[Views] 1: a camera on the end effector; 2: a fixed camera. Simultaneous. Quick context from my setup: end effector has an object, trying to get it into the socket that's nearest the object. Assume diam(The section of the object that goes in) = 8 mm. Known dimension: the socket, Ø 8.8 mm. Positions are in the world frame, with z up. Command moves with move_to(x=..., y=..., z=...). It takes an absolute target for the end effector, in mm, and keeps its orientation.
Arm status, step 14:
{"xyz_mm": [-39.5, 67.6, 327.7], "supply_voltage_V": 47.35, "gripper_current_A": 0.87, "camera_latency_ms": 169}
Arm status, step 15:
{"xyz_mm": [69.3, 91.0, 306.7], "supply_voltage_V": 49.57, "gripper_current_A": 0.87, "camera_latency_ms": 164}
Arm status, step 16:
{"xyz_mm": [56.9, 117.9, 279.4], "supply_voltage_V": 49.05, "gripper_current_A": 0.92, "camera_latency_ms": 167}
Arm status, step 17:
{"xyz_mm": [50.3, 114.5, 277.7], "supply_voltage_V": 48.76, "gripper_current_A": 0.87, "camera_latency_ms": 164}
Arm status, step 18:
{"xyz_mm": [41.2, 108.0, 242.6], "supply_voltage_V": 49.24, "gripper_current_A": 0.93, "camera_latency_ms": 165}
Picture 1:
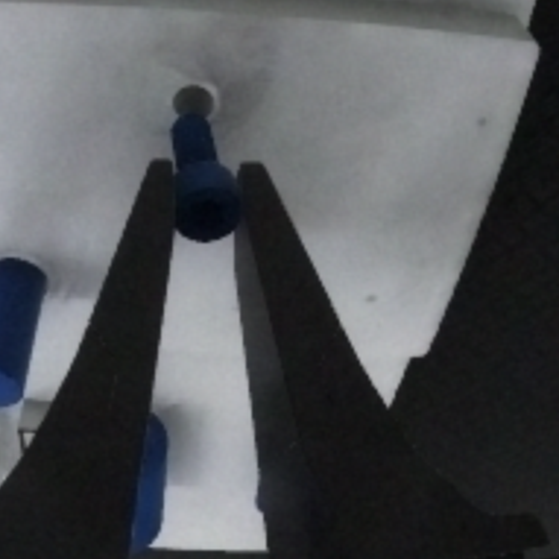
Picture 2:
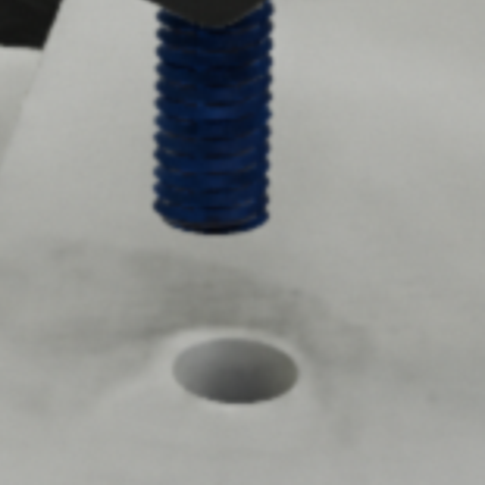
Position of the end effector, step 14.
[-39.5, 67.6, 327.7]
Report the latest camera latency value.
165 ms
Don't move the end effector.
move_to(x=41.2, y=108.0, z=242.6)
